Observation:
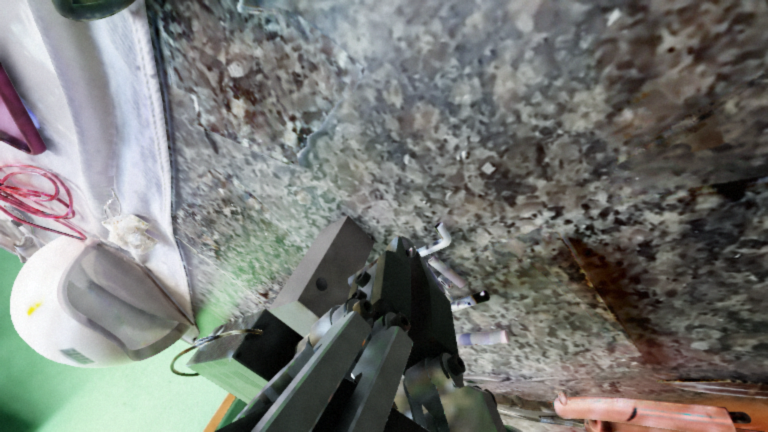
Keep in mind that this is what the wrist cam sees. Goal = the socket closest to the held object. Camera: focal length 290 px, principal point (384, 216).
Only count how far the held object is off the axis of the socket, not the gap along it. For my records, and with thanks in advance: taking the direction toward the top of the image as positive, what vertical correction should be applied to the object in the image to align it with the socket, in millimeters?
+5.1 mm

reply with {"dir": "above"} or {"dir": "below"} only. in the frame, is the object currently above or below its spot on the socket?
{"dir": "below"}

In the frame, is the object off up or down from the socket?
down

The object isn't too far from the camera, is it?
Yes, it is.

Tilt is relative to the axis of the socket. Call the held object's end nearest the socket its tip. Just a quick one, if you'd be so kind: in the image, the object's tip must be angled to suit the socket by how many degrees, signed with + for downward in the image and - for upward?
-10°

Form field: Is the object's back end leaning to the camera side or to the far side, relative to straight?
The back end leans 2° to the camera side.

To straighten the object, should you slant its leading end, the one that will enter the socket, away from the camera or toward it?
toward

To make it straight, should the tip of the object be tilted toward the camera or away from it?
The tip should be tilted 2° toward the camera.
